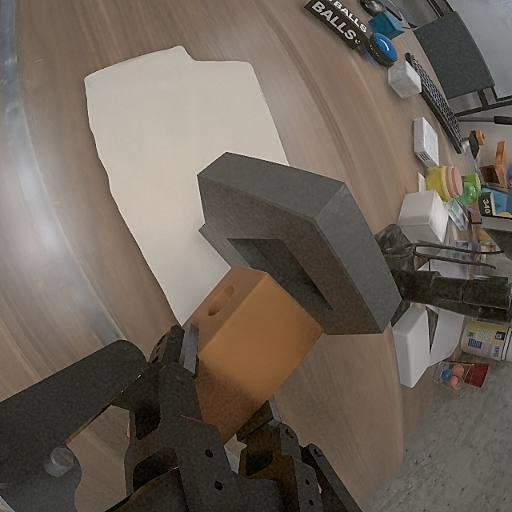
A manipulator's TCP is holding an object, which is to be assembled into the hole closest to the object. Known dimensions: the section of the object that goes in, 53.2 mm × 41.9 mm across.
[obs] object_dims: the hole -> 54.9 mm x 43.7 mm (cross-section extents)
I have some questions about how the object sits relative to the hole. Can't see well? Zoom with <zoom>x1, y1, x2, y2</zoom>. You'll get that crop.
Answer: <zoom>180, 190, 390, 400</zoom>
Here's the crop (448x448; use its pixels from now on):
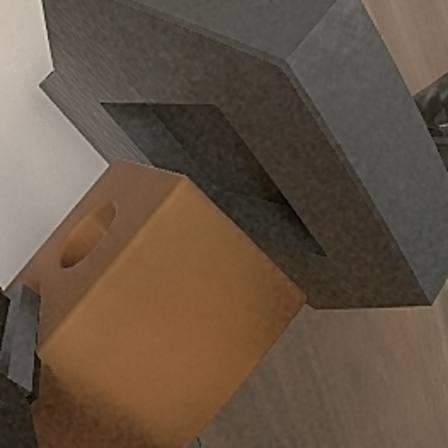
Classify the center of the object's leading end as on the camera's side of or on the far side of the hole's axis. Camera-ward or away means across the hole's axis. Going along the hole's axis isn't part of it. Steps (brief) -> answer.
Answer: Leading end at (203, 219), hole at (202, 172)
Gap along the axis ≈ 5.6 mm
Pushed straight in, it lands at (217, 202)
Its miss has a component of 13.0 px away from the camera
Scale that way ≈ 1.2 px/mm
Offset = 13.0 / 1.2 = 10.8 mm
Answer: Far side
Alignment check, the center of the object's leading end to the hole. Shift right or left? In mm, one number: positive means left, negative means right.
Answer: 7.4
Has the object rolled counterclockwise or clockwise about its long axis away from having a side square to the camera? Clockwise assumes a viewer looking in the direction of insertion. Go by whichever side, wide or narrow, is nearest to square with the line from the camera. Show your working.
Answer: Across its leading end, its midline runs from (145, 162) to (254, 269)
Square to the camera, that would run from (139, 165) to (266, 273)
So it's rolled about 25° clockwise
Answer: Clockwise
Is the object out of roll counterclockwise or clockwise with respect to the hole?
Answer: Counterclockwise
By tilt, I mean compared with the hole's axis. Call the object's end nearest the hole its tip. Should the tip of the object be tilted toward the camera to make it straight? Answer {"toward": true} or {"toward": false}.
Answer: {"toward": false}
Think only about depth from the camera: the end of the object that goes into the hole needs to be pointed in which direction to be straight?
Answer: Away from the camera
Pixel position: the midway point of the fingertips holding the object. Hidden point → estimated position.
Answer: (79, 379)
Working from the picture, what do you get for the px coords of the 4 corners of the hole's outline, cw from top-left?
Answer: (98, 102), (215, 104), (329, 258), (194, 212)
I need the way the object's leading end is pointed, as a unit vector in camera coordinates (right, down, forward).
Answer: [0.65, -0.73, 0.20]
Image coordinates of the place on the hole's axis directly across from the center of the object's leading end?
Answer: (187, 190)
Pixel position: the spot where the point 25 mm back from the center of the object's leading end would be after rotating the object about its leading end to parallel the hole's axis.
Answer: (136, 296)
